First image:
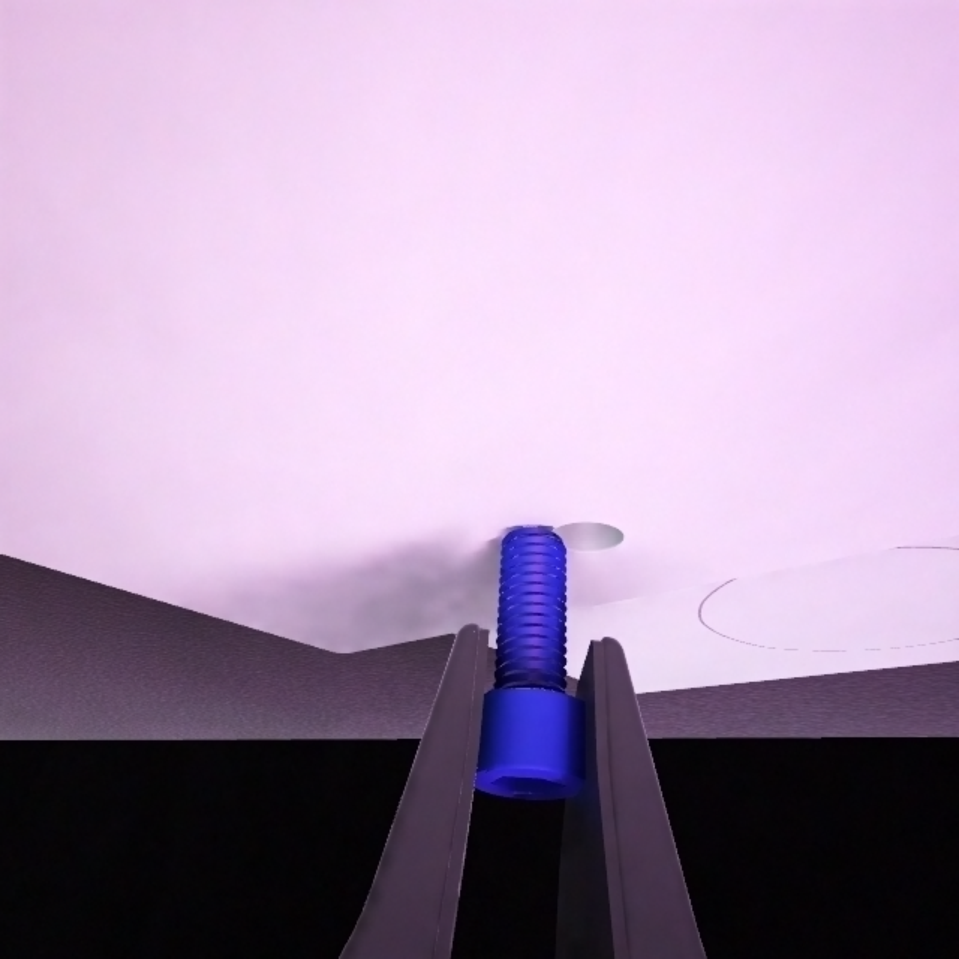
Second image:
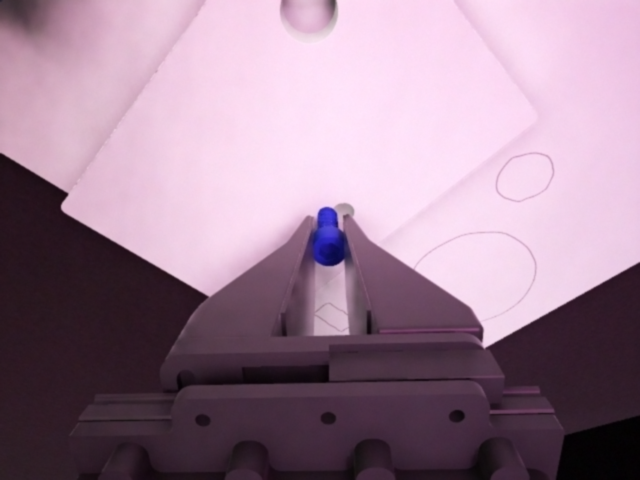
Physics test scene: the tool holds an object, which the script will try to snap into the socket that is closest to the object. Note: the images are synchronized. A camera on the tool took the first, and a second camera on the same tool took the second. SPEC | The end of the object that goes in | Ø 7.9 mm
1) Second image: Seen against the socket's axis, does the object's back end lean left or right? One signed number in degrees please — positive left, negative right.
0
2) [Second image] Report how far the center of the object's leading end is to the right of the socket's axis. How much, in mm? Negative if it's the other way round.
-6
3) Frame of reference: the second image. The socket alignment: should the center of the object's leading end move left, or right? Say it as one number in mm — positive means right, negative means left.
6
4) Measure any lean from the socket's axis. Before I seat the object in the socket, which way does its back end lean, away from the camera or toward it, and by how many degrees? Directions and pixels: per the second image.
Toward the camera, by 8 degrees.
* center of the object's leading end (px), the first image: (534, 544)
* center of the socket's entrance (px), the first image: (586, 538)
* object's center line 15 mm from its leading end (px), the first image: (531, 662)
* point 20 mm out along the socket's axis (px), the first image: (588, 706)
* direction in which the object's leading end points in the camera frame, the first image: [0.07, -0.81, 0.59]
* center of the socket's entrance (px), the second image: (343, 212)
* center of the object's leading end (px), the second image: (327, 215)
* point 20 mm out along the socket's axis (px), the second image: (346, 243)
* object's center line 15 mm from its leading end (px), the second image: (328, 233)
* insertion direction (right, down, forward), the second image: [-0.02, -0.61, 0.79]
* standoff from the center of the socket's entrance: 1 mm
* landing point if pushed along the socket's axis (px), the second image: (327, 213)
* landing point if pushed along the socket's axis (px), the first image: (534, 535)
